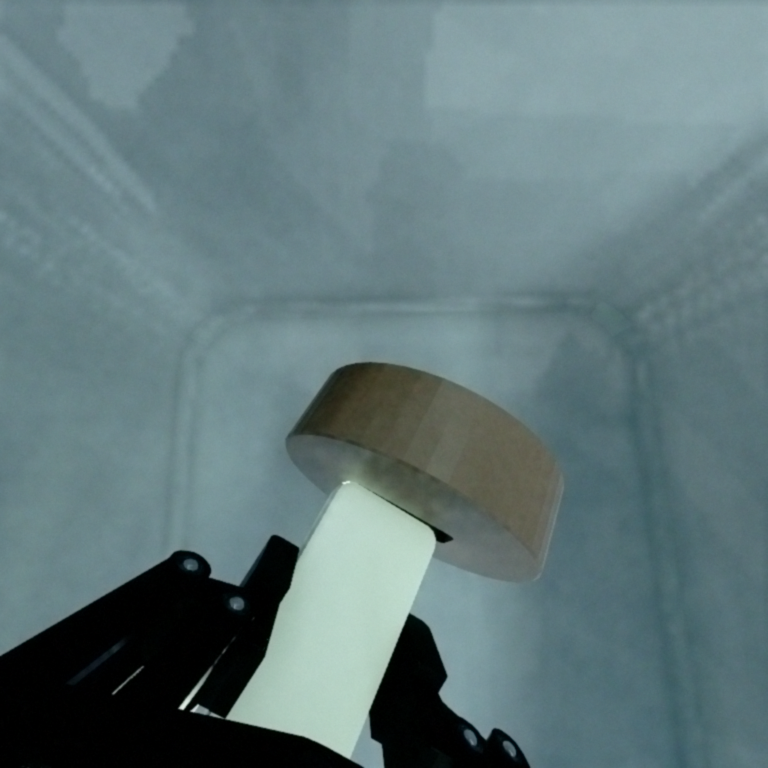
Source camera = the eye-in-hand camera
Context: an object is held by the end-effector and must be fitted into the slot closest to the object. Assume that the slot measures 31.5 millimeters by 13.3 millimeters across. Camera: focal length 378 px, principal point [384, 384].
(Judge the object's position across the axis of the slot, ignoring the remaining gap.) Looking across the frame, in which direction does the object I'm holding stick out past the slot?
To the left.
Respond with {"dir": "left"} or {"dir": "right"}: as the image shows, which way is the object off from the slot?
{"dir": "left"}
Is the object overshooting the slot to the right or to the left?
left
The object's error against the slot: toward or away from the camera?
Toward
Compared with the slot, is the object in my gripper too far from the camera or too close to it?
It's too close to the camera.
